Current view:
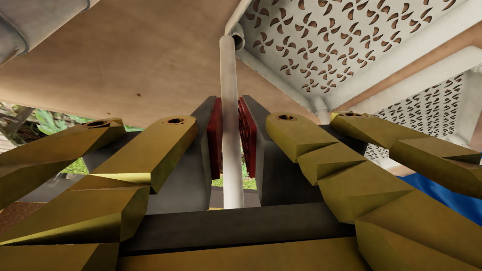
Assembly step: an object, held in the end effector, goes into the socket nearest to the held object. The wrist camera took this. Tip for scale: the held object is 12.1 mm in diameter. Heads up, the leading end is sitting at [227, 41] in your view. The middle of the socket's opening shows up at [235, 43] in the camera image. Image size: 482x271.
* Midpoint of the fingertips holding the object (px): [230, 114]
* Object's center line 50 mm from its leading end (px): [229, 95]
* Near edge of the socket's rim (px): [235, 35]
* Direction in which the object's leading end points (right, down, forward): [-0.06, -0.96, 0.29]
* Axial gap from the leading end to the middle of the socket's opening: 7.6 mm
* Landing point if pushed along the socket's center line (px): [226, 37]
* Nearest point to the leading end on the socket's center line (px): [236, 47]
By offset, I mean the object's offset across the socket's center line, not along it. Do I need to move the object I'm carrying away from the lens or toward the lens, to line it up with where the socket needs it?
I need to move it away from the lens.
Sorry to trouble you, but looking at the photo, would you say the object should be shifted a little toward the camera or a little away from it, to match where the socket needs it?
away
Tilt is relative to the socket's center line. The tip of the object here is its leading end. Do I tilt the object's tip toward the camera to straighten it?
No.
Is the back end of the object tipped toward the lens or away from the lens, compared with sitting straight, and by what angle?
Away from the lens, 20°
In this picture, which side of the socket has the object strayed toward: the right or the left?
It has strayed toward the left.
